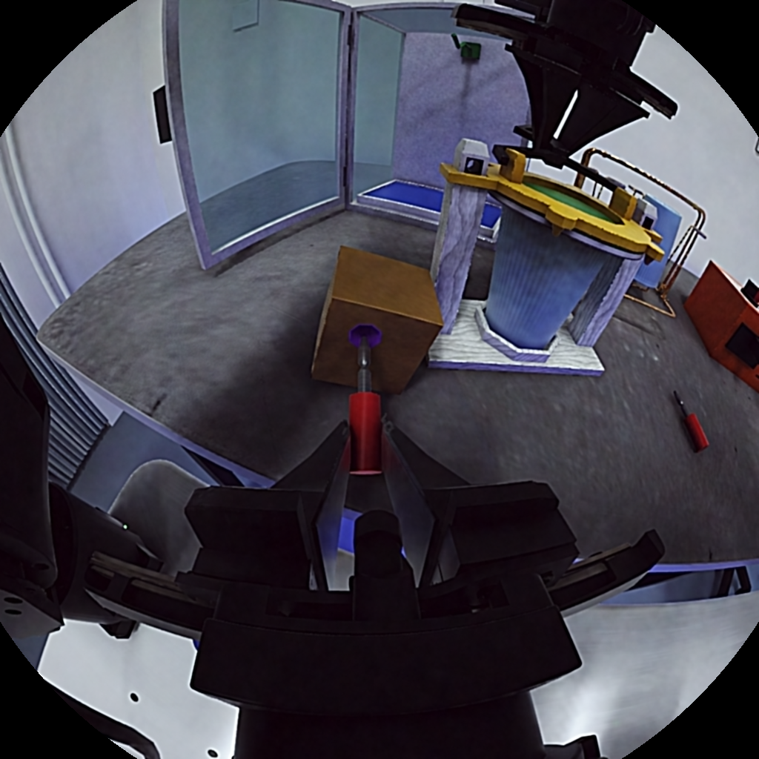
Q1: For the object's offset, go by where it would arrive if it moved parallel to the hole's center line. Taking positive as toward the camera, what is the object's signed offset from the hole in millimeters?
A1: +2 mm
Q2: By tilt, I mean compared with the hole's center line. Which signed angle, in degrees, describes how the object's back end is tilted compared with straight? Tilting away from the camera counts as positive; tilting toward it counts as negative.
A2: +16.3°
